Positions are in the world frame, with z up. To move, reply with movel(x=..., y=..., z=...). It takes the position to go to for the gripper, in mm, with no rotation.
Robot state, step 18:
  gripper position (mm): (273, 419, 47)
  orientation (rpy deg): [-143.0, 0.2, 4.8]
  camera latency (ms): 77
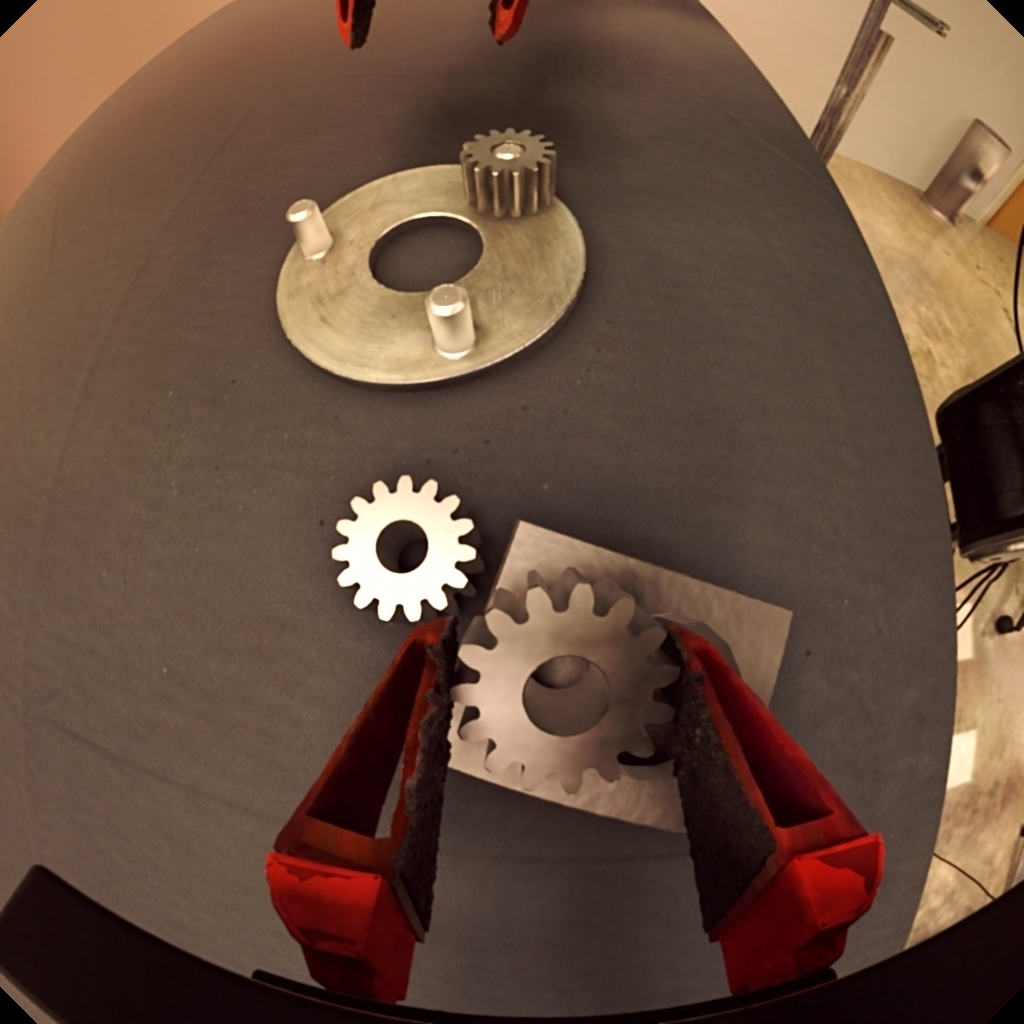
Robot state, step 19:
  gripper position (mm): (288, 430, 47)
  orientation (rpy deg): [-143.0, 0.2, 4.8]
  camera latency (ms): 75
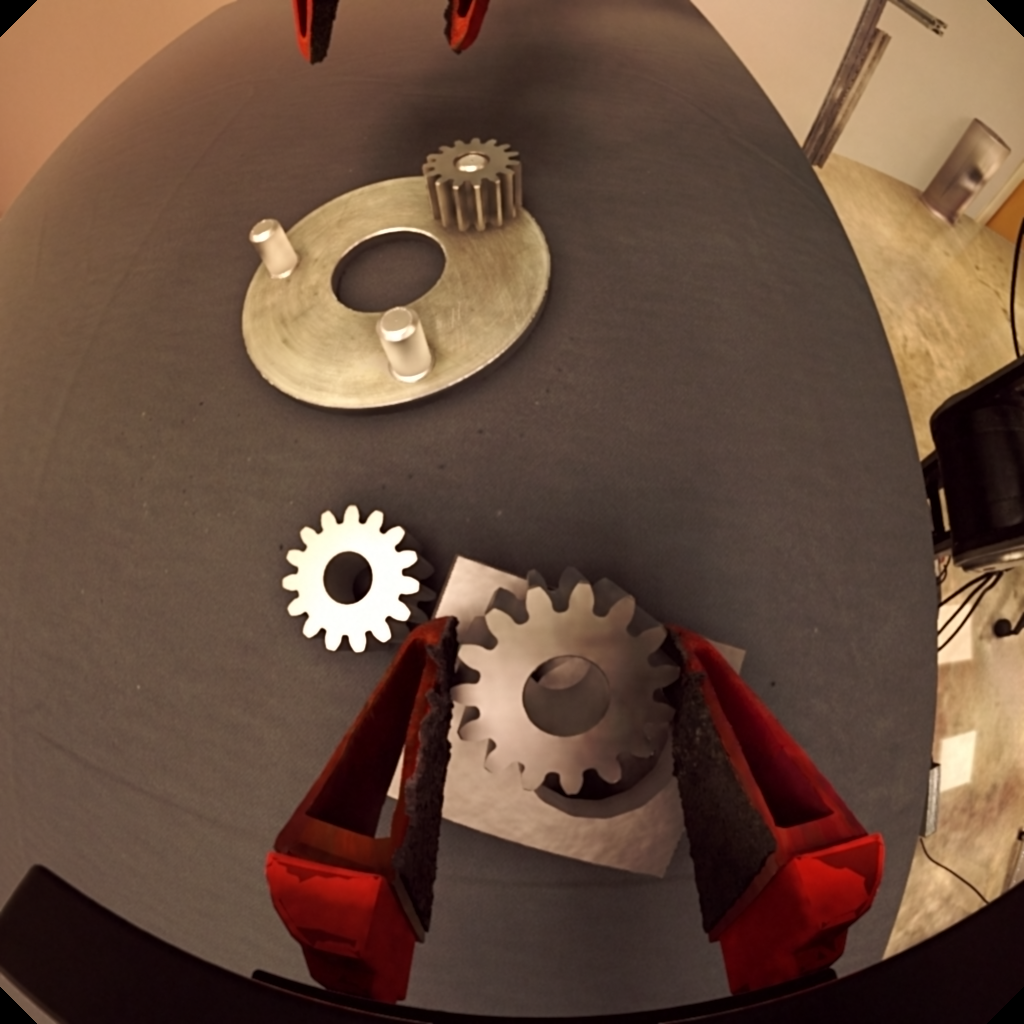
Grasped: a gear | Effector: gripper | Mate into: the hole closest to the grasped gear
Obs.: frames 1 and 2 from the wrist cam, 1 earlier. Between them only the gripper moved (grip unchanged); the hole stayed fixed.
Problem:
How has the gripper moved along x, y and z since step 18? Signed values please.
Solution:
(15, 11, 0)
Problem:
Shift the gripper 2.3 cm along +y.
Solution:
movel(x=288, y=453, z=47)
